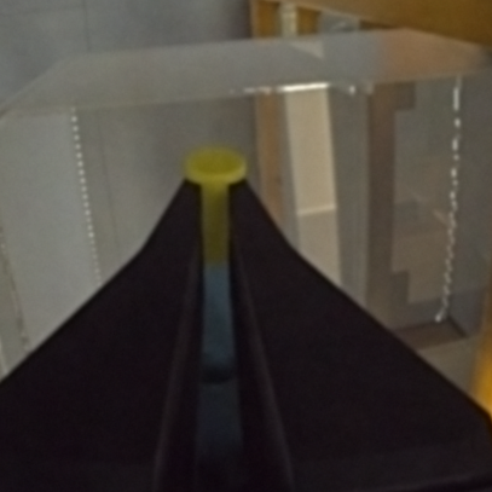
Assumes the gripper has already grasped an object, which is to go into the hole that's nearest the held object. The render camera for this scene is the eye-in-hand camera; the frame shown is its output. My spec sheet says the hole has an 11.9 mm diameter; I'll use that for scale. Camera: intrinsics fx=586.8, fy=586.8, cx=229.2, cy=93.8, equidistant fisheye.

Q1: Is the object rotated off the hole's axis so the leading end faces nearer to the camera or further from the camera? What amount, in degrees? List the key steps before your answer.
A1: If it were straight, the object would be seen about 62° from end-on
It's seen about 52° from end-on
Its tail end leans 62 - 52 = 10° nearer to the camera, so its leading end points further from the camera
Answer: Further, 10 degrees
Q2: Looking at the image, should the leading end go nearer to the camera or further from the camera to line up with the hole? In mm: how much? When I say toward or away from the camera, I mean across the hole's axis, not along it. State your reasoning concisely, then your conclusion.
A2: Leading end at (212, 260), hole at (213, 367)
Gap along the axis ≈ 24.2 mm
Pushed straight in, it lands at (218, 352)
Its miss has a component of 14.9 px further from the camera
Scale that way ≈ 2.65 px/mm
Offset = 14.9 / 2.65 = 5.6 mm
Answer: Nearer, 5.6 mm
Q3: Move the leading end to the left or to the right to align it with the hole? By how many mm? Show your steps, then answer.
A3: Leading end at (212, 260), hole at (213, 367)
Gap along the axis ≈ 24.2 mm
Pushed straight in, it lands at (218, 352)
Its miss has a component of 6.2 px to the right
Scale that way ≈ 4.5 px/mm
Offset = 6.2 / 4.5 = 1.4 mm
Answer: Left, 1.4 mm
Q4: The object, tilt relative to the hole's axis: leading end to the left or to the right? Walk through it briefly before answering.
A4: Leading end at (212, 260)
20 mm back along its center line: (214, 178)
If it were straight, that would be at (207, 171)
The difference has a component of 6.6 px to the right
At about 5.13 px/mm, that's 6.6 / 5.13 = 1.3 mm
Its tail end leans asin(1.3 / 20) = 4° that way, so its leading end points to the left
Answer: Left
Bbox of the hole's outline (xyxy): [186, 352, 239, 384]
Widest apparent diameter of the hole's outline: 54 px
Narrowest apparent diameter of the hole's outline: 33 px
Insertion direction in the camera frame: [0.04, 0.98, 0.20]
